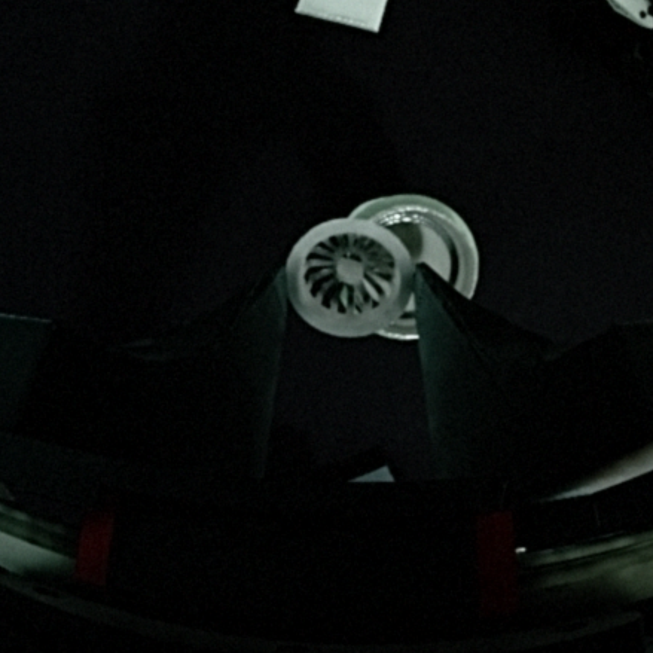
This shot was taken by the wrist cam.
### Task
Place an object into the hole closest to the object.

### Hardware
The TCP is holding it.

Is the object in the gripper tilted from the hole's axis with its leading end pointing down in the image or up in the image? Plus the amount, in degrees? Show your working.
Leading end at x=350, y=261
10 mm back along its center line: x=350, y=273
If it were straight, that would be at x=351, y=265
The difference has a component of 7.9 px down in the image
At about 2.93 px/mm, that's 7.9 / 2.93 = 2.7 mm
Its rear end leans asin(2.7 / 10) = 16° that way, so its leading end points up in the image
Answer: Up, 16 deg

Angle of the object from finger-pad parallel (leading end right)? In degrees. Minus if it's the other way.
0

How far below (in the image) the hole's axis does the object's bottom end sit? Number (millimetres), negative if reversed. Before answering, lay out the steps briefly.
Leading end at x=350, y=261, hole at x=412, y=273
Gap along the axis ≈ 7.1 mm
Pushed straight in, it lands at x=350, y=259
Its miss has a component of 14.7 px up in the image
Scale that way ≈ 2.65 px/mm
Offset = 14.7 / 2.65 = 5.5 mm
Answer: -5.5

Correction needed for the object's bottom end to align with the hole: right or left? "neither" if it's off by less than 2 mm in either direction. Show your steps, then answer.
Leading end at x=350, y=261, hole at x=412, y=273
Gap along the axis ≈ 7.1 mm
Pushed straight in, it lands at x=350, y=259
Its miss has a component of 61.7 px left
Scale that way ≈ 2.67 px/mm
Offset = 61.7 / 2.67 = 23.1 mm
Answer: Right
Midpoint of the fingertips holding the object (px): x=348, y=259
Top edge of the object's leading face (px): x=350, y=220
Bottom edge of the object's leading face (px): x=351, y=300
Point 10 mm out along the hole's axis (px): x=416, y=277
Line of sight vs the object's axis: 23 deg
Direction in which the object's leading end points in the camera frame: [0.05, -0.27, 0.96]
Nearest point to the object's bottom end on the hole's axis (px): x=415, y=276
